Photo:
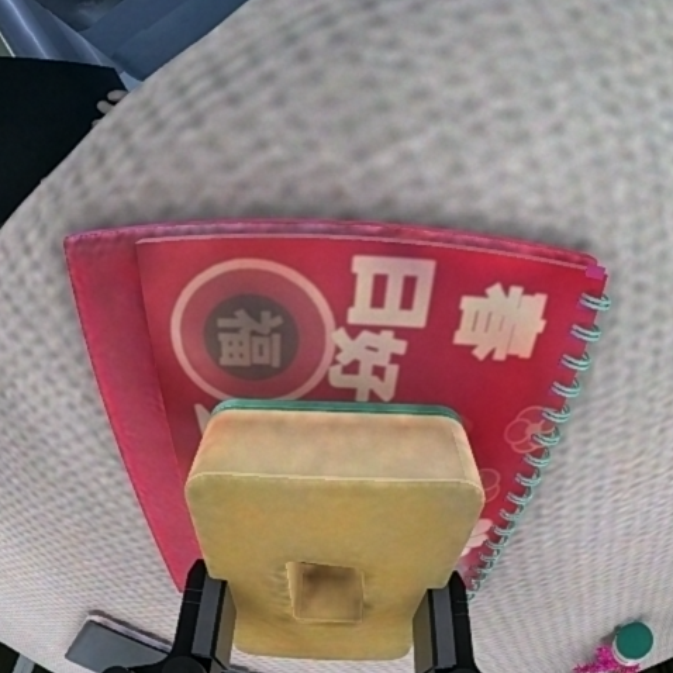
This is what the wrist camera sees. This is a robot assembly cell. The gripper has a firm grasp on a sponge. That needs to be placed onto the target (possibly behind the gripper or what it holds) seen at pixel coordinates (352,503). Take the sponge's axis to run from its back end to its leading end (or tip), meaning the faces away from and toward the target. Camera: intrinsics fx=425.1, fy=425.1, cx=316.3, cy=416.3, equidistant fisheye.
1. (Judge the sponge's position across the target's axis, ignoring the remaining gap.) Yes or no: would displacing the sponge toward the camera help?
No
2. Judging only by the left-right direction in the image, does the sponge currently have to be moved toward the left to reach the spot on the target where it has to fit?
No
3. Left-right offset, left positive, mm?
9 mm
